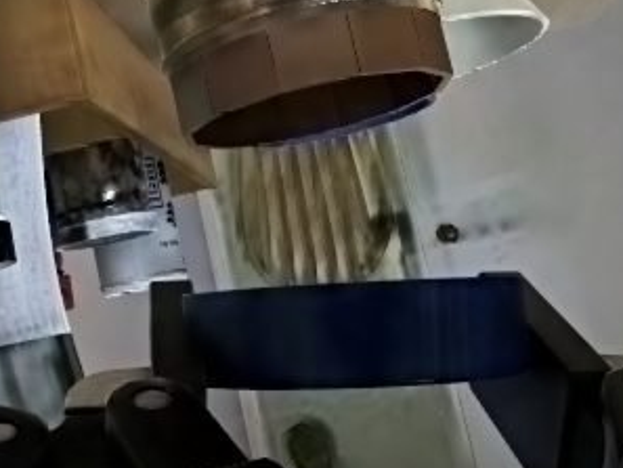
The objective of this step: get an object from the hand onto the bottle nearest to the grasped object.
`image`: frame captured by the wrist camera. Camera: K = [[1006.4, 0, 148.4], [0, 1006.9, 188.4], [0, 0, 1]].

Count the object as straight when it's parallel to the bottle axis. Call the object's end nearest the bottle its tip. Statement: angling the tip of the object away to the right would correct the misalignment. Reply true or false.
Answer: false
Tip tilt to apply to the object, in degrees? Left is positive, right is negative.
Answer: +9°
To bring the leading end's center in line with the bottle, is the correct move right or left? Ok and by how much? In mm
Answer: right, 1.1 mm
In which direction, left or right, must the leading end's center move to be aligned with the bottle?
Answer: right
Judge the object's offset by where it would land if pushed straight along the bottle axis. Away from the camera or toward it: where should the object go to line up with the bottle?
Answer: Away from it
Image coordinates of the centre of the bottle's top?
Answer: [314, 114]
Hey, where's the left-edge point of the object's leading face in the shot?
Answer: [183, 295]
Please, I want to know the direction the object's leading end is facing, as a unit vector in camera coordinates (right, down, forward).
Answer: [-0.05, -0.99, 0.13]
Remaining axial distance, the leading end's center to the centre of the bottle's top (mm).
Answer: 28.5 mm
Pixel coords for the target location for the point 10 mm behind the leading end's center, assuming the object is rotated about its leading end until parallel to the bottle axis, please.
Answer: [362, 352]
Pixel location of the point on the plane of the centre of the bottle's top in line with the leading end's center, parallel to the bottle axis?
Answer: [306, 108]
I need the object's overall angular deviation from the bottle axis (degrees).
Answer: 9°
